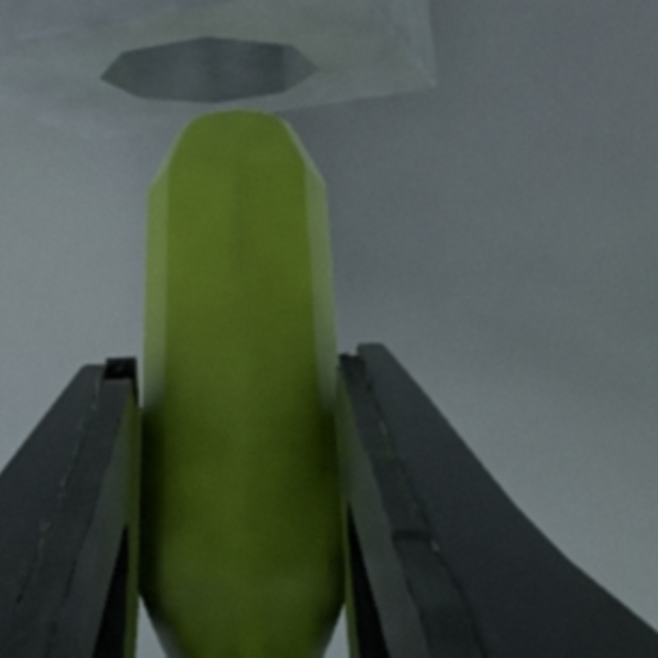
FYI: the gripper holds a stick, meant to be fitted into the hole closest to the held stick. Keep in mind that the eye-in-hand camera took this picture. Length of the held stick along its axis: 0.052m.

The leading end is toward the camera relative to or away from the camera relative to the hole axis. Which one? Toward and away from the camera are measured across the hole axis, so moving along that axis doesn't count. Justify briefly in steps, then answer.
Leading end at (235, 131), hole at (210, 73)
Gap along the axis ≈ 5.7 mm
Pushed straight in, it lands at (234, 84)
Its miss has a component of 11.4 px away from the camera
Scale that way ≈ 2.53 px/mm
Offset = 11.4 / 2.53 = 4.5 mm
So: Away
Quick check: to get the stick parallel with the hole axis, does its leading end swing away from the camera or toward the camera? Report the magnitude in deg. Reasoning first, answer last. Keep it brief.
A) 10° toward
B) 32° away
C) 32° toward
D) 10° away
If it were straight, the stick would be seen about 76° from end-on
It's seen about 66° from end-on
Its back end leans 76 - 66 = 10° toward the camera, so its leading end points away from the camera
So: A
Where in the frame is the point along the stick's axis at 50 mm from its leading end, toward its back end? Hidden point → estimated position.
(247, 641)
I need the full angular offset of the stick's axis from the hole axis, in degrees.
10°
